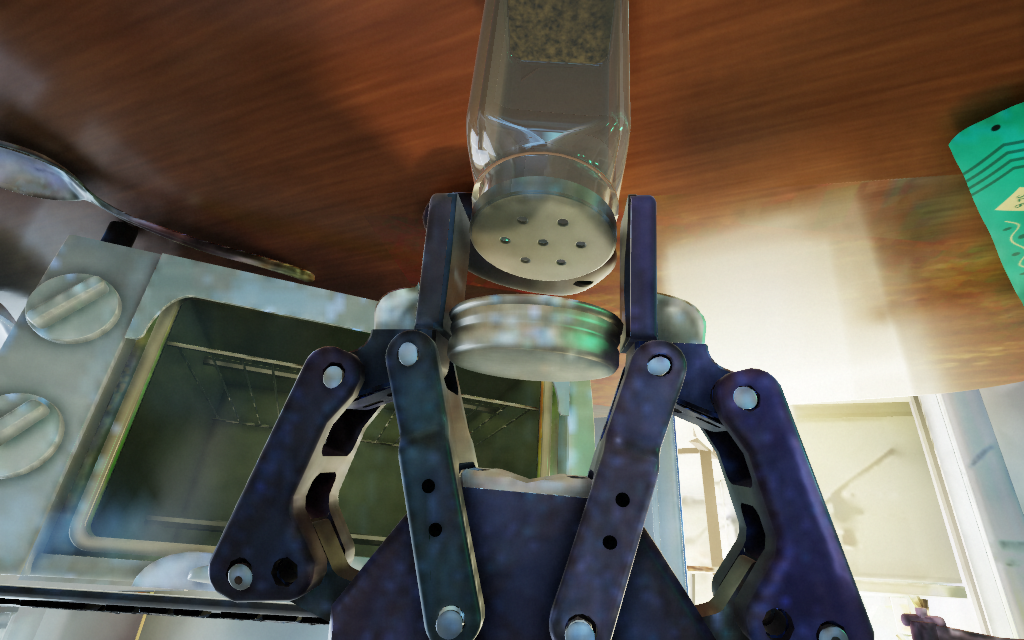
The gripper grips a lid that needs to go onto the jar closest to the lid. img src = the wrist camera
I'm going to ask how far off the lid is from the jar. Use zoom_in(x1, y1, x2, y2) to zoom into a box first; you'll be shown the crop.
zoom_in(400, 140, 670, 410)
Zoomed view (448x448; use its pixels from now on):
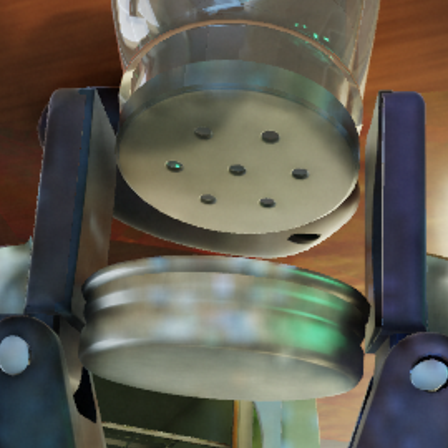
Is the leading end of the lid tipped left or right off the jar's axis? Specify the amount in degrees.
Right, 0.5°
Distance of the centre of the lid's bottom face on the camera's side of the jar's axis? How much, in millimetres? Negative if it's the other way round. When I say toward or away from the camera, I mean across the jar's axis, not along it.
-2.4
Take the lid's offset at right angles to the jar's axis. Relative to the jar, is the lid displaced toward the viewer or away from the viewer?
Away from the viewer
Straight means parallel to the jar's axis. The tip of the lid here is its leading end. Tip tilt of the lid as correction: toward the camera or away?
As correction, the tip should be tilted 10.9° away from the camera.
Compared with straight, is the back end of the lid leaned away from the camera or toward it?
Away from the camera
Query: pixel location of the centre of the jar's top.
[235, 171]
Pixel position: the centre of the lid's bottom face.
[227, 302]
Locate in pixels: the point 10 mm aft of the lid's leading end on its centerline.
[224, 364]
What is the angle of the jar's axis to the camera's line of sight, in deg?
54.8°
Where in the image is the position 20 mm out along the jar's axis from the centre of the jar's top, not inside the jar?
[231, 275]
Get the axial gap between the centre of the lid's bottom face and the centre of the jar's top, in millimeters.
23.7 mm
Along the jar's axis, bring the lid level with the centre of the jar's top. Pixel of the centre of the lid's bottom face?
[232, 179]
